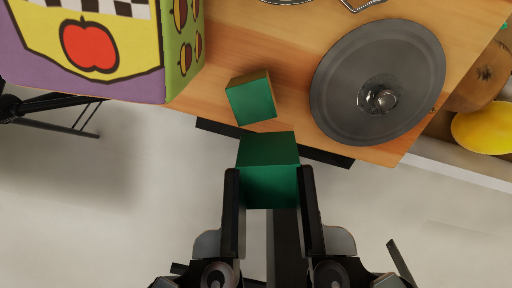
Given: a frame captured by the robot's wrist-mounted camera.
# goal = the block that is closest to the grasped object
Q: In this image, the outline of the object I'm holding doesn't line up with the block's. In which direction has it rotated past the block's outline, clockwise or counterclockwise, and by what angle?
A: Clockwise, 11.9°.

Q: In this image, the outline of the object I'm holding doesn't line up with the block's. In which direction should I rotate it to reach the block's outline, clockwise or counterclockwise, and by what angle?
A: Counterclockwise, 11.9°.

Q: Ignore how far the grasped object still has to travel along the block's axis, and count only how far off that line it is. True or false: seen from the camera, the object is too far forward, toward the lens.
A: False

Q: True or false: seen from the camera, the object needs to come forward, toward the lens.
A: True

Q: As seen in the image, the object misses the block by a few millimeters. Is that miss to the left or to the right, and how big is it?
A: To the right, 13.2 mm

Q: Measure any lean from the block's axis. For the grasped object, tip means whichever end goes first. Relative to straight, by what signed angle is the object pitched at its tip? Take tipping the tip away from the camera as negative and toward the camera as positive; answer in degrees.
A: +3.3°
